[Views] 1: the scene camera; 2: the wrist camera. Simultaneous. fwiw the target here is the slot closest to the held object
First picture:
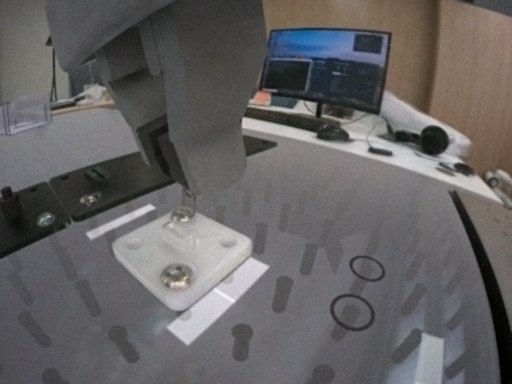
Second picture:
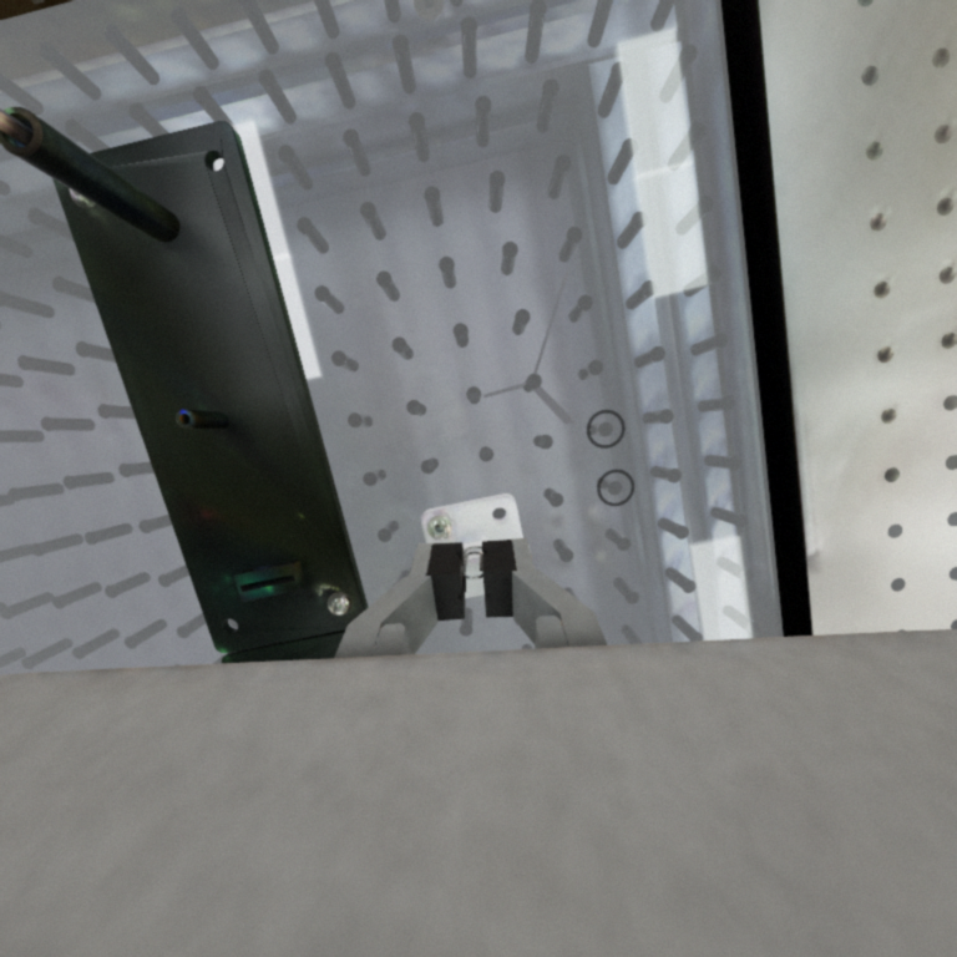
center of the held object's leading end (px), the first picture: (188, 217)
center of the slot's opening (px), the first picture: (178, 228)
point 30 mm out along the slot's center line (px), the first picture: (173, 144)
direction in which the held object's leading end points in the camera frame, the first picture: [-0.14, 0.92, 0.36]
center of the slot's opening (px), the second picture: (475, 555)
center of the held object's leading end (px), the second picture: (475, 547)
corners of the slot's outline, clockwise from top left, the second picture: (463, 554), (487, 550), (488, 555), (464, 560)
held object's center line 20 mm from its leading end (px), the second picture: (473, 562)
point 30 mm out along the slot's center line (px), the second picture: (474, 590)
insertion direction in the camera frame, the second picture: [0.01, -0.14, 0.99]
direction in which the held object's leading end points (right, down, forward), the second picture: [0.02, -0.06, 1.00]
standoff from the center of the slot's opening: 0.0031 m
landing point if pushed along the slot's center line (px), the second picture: (475, 544)
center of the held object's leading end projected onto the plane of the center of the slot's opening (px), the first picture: (189, 224)

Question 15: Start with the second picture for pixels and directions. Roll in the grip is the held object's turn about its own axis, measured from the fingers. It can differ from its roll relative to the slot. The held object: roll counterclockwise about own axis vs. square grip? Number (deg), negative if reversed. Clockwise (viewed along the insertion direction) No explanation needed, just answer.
-1

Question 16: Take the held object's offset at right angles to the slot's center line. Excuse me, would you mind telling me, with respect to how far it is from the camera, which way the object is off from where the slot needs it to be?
Too near the camera

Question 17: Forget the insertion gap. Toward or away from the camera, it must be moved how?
Away from the camera

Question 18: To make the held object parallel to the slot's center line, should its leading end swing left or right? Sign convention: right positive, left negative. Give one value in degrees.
-1

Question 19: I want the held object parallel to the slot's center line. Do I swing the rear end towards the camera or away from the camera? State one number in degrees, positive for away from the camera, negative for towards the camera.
5

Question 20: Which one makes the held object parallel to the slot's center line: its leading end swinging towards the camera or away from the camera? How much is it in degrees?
towards, 5 deg
